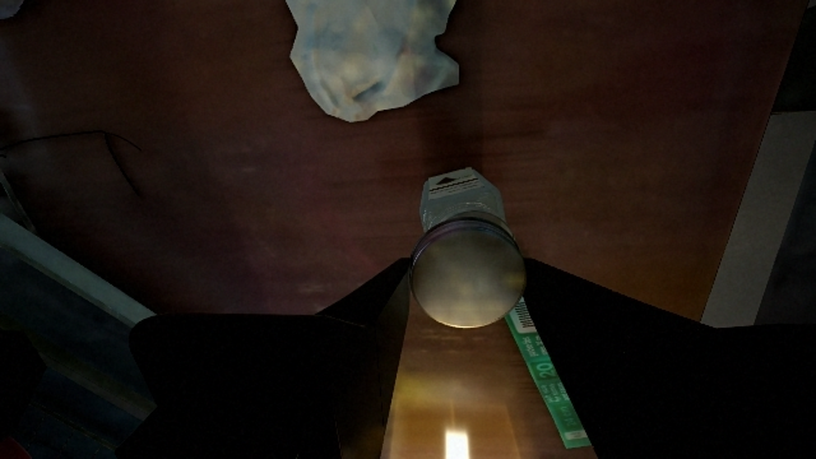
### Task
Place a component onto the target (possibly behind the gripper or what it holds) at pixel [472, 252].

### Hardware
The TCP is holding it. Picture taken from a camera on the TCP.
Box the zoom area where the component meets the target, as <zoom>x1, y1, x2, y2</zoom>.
<zoom>360, 140, 570, 350</zoom>
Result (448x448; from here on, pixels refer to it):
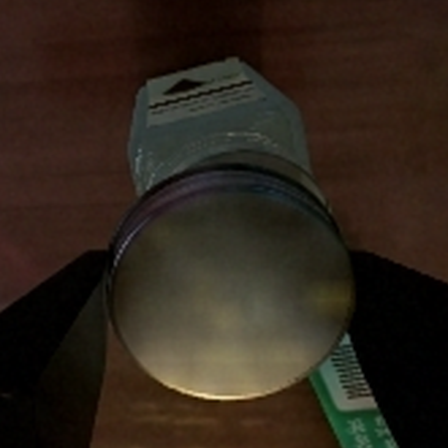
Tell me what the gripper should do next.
Shift the component 5 mm right. Then slide it straight on.
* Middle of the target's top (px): (240, 239)
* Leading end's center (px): (222, 273)
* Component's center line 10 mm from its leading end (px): (229, 301)
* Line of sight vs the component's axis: 30°
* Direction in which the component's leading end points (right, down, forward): [0.08, -0.35, 0.93]
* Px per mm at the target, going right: 4.9
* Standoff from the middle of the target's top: 13 mm
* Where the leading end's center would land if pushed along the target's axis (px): (215, 244)
